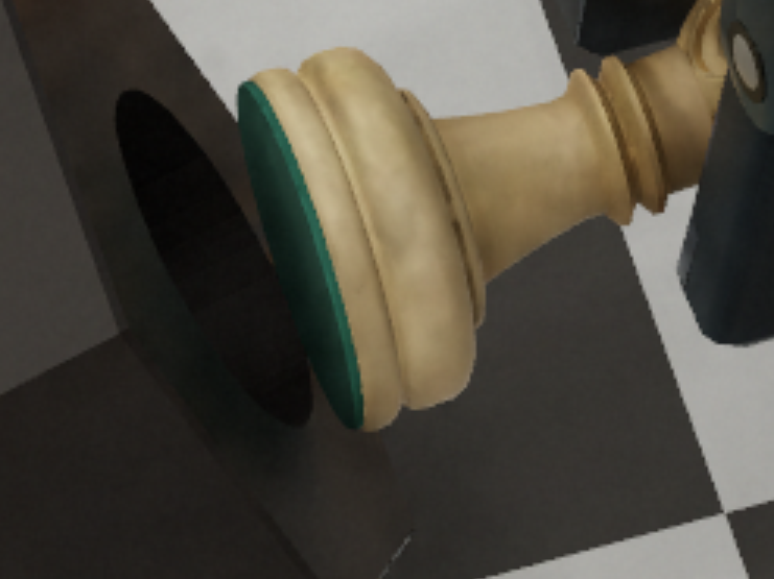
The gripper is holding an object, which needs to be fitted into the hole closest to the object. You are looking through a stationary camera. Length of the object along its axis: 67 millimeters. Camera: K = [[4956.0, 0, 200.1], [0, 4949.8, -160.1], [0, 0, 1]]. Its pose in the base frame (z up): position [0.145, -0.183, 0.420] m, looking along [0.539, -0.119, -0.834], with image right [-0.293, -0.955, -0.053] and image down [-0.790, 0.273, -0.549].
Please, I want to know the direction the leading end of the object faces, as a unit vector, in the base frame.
[-0.04, 1.00, -0.02]

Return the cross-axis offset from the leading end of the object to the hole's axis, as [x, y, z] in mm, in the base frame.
[4.0, -0.4, -0.9]
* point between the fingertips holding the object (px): (764,137)
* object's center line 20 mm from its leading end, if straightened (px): (528,139)

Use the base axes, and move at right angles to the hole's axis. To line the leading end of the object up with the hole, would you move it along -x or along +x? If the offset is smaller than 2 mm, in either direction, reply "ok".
+x
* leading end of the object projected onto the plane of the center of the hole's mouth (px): (225,295)

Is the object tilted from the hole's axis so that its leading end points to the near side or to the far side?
near side
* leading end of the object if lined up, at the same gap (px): (281,220)

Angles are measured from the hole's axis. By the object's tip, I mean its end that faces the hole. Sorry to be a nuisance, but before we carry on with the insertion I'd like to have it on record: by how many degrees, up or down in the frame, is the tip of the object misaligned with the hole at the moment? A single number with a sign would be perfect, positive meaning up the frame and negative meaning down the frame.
+8°

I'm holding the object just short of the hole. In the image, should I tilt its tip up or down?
Down
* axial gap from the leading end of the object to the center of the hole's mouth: 5.7 mm

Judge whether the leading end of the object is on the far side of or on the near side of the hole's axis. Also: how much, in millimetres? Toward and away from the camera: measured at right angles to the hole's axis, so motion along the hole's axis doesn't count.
2.8 mm to the near side

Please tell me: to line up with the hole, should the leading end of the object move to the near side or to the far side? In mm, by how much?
2.8 mm to the far side
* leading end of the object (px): (291,261)
